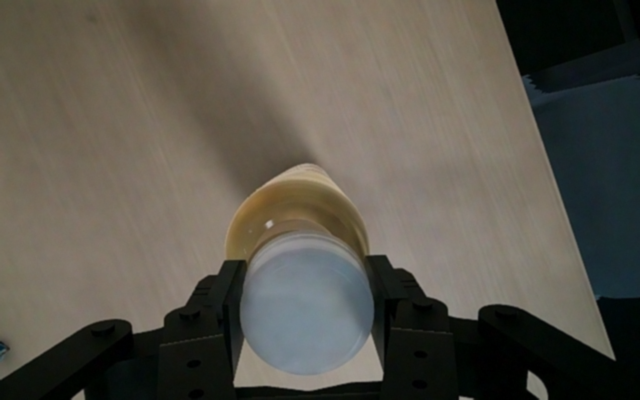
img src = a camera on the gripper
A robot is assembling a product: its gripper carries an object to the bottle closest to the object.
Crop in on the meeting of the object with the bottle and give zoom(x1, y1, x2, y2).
zoom(180, 160, 420, 400)
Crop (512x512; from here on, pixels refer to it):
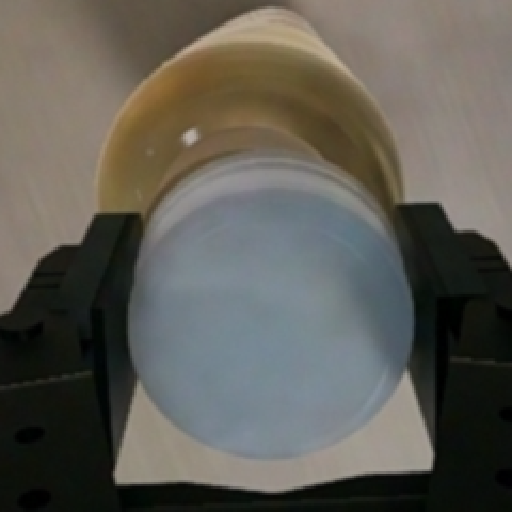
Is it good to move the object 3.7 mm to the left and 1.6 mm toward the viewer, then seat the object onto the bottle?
Not yet. Tilt the object's back end 4.5° toward the viewer, pivoting on its leading end. Then make that move, and guide it straight on.
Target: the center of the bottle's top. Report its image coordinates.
(246, 258)
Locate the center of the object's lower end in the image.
(269, 276)
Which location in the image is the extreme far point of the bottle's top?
(242, 365)
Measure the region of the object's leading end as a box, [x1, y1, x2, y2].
[136, 148, 401, 398]
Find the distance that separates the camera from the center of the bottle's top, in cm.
16.1 cm
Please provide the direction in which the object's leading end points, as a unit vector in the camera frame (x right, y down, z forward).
[-0.05, -0.19, 0.98]
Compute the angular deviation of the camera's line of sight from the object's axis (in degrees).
22.1°
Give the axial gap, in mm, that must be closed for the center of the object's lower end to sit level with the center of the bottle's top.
4.1 mm
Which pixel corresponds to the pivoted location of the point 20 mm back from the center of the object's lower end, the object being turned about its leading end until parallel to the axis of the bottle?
(269, 322)
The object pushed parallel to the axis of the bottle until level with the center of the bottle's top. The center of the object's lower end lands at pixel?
(269, 269)
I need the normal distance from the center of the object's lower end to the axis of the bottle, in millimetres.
4.0 mm
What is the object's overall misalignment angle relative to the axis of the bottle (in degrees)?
4.6°
